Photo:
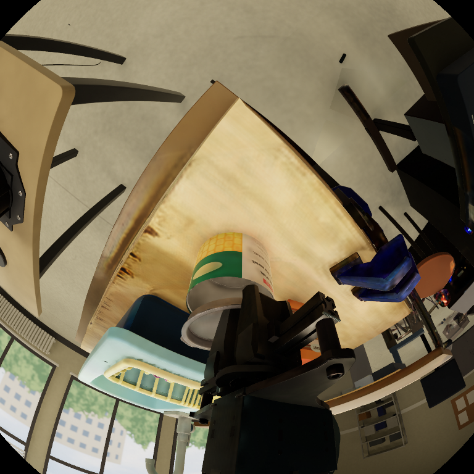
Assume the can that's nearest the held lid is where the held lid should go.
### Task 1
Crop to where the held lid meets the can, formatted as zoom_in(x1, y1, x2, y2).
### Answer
zoom_in(150, 230, 330, 410)
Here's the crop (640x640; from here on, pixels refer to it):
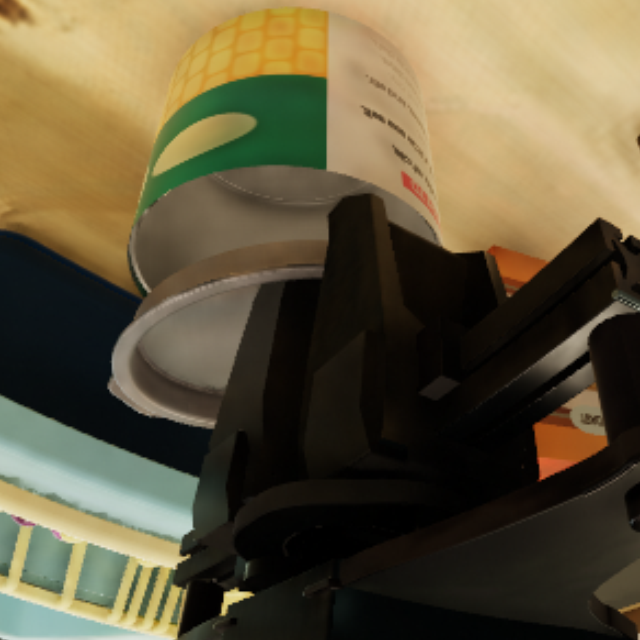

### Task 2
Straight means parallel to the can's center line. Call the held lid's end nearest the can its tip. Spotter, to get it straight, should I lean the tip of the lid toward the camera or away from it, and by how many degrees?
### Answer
Away from the camera, 3°

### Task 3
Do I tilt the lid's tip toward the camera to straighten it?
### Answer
No.
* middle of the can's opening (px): (286, 270)
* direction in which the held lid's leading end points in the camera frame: [-0.17, -0.60, 0.78]
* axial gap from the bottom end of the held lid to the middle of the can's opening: 1.3 cm

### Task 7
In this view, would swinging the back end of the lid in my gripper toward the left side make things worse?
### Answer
No

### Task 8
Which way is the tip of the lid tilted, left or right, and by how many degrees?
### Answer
Left, 11 degrees
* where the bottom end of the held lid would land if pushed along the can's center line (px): (283, 273)
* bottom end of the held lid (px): (280, 324)
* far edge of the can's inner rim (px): (281, 349)
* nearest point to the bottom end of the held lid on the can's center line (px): (283, 322)
